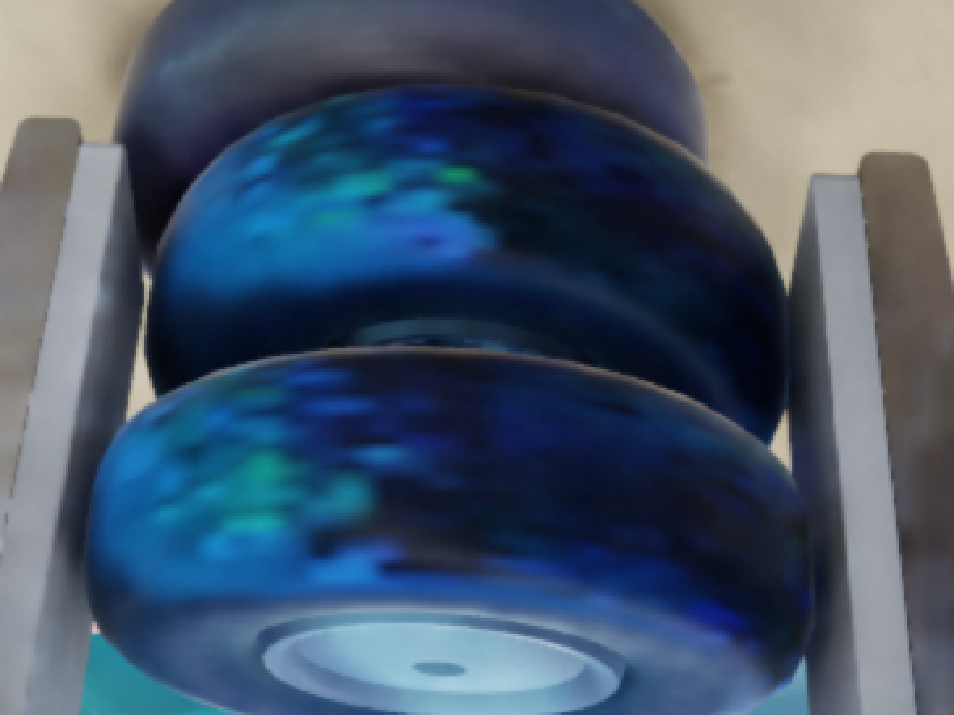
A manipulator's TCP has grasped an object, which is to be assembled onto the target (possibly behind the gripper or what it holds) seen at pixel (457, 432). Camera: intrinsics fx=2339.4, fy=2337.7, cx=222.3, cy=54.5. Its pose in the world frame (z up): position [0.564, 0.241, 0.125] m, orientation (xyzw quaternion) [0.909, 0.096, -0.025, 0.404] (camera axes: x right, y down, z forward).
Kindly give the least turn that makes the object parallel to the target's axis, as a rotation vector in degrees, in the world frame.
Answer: [-13, -4, 0]
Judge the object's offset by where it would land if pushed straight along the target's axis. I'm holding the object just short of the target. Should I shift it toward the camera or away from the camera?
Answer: I should shift it away from the camera.
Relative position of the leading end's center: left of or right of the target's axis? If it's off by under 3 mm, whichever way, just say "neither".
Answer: neither
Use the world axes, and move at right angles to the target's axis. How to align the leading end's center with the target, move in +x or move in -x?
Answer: +x
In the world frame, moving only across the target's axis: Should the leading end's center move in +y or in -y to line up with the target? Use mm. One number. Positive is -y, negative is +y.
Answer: 7.4
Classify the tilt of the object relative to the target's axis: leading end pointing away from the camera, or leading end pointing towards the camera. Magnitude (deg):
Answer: towards, 13.6°
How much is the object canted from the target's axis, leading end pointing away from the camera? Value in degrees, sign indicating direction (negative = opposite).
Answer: -13.6
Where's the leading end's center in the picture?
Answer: (450, 455)
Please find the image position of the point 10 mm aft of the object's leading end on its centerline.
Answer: (442, 611)
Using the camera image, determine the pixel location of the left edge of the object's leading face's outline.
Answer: (128, 433)
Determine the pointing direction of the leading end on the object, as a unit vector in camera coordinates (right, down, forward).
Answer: [0.09, -0.87, 0.48]
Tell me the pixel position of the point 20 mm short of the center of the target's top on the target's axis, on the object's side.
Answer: (439, 704)
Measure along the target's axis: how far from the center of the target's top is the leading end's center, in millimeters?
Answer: 6.9 mm
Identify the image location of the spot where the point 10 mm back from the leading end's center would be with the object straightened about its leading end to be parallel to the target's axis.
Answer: (440, 596)
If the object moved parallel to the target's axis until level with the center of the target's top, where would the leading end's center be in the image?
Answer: (456, 365)
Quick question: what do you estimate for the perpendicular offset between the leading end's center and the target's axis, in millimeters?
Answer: 7.6 mm
